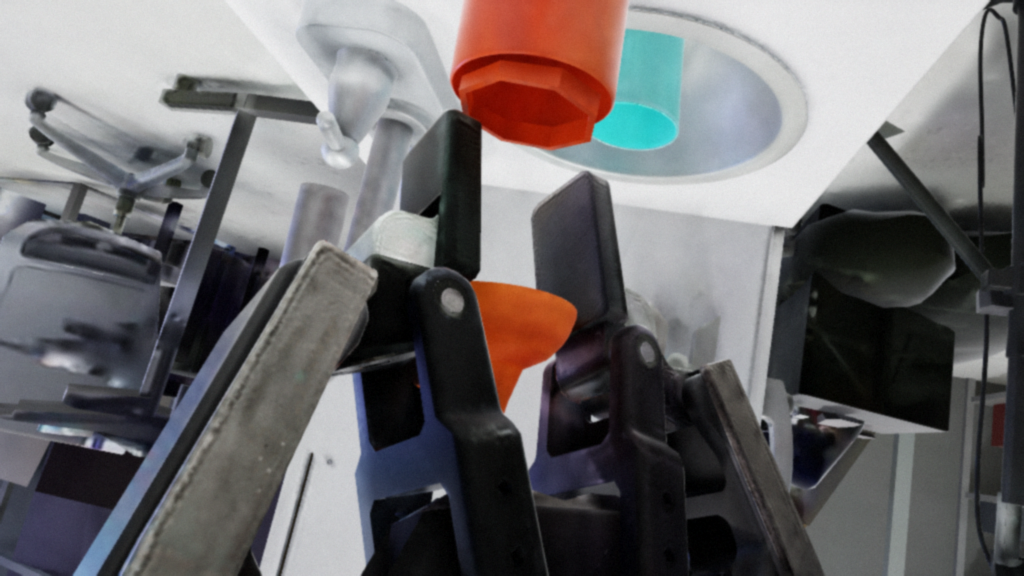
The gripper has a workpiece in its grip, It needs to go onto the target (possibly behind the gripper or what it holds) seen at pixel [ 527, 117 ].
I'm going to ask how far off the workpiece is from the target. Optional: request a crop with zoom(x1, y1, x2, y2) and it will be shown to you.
zoom(250, 0, 680, 430)
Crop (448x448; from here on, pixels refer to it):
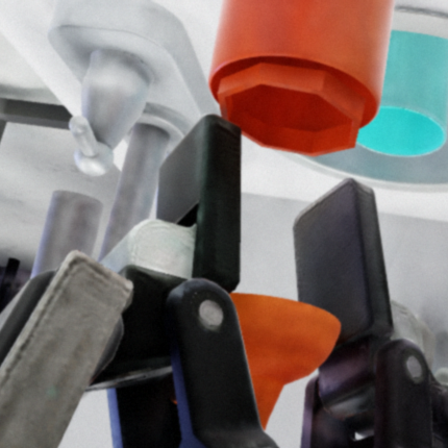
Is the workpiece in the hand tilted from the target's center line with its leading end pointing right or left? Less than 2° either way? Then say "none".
left
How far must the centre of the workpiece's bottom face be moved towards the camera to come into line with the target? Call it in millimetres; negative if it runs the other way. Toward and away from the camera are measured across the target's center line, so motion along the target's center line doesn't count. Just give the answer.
13
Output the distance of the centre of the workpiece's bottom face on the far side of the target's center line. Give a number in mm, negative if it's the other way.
13
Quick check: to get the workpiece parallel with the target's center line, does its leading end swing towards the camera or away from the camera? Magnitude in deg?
6° towards
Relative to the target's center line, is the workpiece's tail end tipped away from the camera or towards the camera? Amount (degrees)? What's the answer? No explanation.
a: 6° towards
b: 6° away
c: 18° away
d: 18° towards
a
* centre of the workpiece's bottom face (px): (254, 317)
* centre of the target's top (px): (288, 122)
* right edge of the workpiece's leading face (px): (340, 328)
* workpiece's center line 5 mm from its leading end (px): (251, 341)
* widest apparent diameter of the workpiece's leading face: 173 px
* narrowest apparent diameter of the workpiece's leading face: 49 px
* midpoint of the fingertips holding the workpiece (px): (269, 172)
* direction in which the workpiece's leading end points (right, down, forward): [0.11, -0.95, 0.31]
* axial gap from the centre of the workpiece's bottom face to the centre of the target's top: 37 mm
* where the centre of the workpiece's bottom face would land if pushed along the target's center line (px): (290, 150)
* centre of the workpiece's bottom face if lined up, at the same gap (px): (248, 304)
